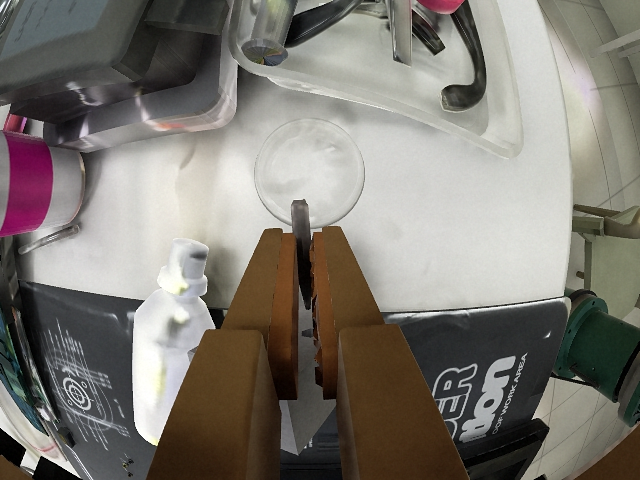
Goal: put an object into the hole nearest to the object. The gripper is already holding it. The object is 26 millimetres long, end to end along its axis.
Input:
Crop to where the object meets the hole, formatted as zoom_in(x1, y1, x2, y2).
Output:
zoom_in(180, 150, 400, 370)
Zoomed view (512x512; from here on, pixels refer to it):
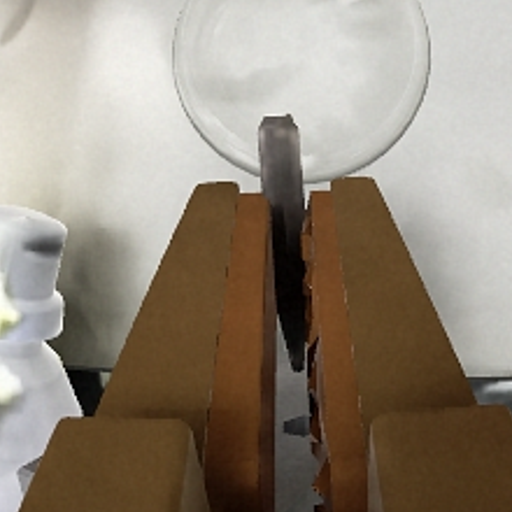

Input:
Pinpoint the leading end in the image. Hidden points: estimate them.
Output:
(298, 369)

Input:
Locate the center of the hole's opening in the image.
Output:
(303, 425)

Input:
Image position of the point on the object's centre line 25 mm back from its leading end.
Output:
(278, 128)

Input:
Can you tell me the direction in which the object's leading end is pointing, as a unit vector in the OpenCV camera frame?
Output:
[0.06, 0.97, 0.23]

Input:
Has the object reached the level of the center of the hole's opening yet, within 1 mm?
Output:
no

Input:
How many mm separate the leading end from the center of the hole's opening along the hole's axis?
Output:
9.4 mm

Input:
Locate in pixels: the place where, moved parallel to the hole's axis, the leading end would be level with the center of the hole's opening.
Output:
(306, 447)

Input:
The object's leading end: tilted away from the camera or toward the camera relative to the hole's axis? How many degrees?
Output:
away, 5°

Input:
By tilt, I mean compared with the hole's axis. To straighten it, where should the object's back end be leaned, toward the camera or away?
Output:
It should be leaned away from the camera.

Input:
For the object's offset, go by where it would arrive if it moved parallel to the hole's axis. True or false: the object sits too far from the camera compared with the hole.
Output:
False

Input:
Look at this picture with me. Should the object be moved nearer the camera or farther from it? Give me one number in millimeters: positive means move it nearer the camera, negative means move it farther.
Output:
-5.5 mm

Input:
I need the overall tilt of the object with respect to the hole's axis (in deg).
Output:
6°
